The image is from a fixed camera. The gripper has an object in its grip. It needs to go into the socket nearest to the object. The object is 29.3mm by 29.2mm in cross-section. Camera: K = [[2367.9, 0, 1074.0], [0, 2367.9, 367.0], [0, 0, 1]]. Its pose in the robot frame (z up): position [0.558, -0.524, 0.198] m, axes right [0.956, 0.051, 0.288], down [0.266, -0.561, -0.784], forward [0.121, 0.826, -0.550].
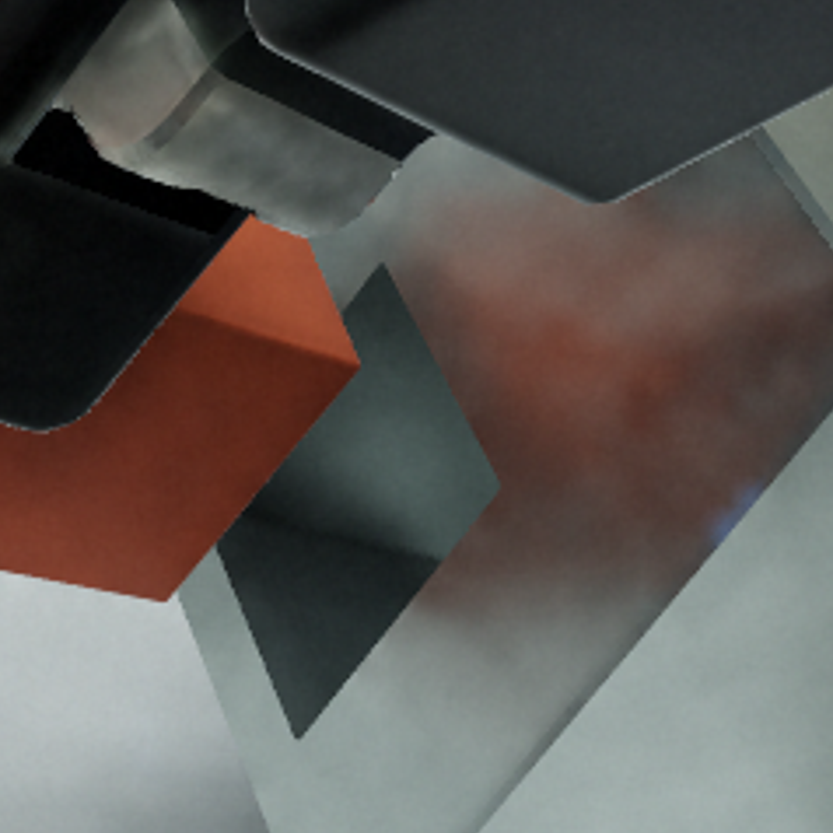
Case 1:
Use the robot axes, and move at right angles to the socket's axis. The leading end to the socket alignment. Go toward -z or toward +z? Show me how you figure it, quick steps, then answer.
Move toward the bottom of the picture ≈ 7.6 mm, along [0.00, -0.64, -0.76]
Move away from the viewer ≈ -10.3 mm, along [-0.69, 0.56, -0.47]
z: 7.6 × -0.76 + -10.3 × -0.47 = -0.9 mm
Final answer: -z
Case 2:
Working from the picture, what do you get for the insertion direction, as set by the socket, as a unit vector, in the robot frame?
[0.73, 0.52, -0.45]
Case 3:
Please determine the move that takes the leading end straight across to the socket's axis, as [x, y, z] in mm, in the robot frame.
[7.1, -10.7, -1.0]
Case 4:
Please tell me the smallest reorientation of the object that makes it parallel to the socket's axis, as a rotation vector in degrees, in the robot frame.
[0, 0, 0]
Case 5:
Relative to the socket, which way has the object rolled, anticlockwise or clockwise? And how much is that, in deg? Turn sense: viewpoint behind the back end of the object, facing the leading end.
clockwise, 3 degrees
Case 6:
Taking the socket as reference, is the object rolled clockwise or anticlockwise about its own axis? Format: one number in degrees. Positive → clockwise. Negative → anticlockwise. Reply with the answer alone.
+3
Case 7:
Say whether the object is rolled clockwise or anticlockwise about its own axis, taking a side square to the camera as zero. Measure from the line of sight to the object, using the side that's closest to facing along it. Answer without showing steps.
clockwise
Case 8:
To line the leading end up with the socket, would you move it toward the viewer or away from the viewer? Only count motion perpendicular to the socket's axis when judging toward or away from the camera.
toward
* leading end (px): (220, 371)
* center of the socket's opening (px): (340, 496)
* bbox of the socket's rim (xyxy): [197, 259, 502, 744]
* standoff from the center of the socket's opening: 8.1 mm
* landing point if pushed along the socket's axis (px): (299, 394)
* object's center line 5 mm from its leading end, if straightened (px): (169, 357)
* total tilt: 0 degrees
